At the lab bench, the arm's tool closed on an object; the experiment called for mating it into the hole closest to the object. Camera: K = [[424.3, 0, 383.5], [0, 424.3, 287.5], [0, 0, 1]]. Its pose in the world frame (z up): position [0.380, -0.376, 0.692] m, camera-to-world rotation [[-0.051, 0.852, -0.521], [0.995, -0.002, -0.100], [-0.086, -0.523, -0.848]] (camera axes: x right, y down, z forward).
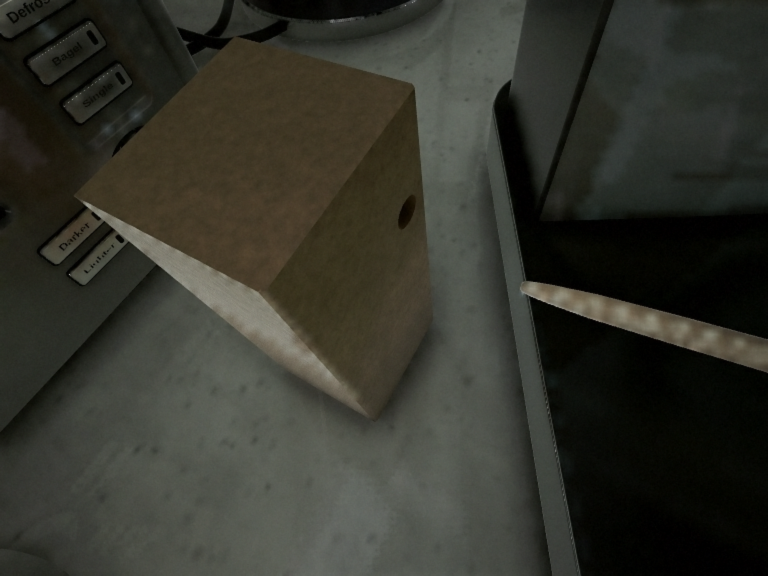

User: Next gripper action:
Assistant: Swing the object's back end 7° down in the image and 2° away from the camera, pivoting on its leading end. Move the object 6.0 mm up in the image and 2.9 mm toward the camera. Then push it straight in.
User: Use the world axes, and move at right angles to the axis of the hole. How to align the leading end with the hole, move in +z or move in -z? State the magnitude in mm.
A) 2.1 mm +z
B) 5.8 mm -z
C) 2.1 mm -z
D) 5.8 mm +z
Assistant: D
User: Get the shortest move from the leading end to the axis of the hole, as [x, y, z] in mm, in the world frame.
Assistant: [-2.8, 1.5, 5.8]
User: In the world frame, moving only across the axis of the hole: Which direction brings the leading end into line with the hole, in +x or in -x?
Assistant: -x
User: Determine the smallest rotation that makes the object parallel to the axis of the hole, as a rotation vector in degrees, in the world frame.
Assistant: [-5, 3, -4]
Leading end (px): (521, 285)
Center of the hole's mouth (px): (407, 212)
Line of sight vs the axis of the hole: 70°
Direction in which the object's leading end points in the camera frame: [-0.88, -0.29, 0.38]
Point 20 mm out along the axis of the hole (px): (487, 242)
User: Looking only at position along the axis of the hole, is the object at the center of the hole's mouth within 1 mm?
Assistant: No
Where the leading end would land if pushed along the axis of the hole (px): (401, 237)
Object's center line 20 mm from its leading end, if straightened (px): (615, 324)
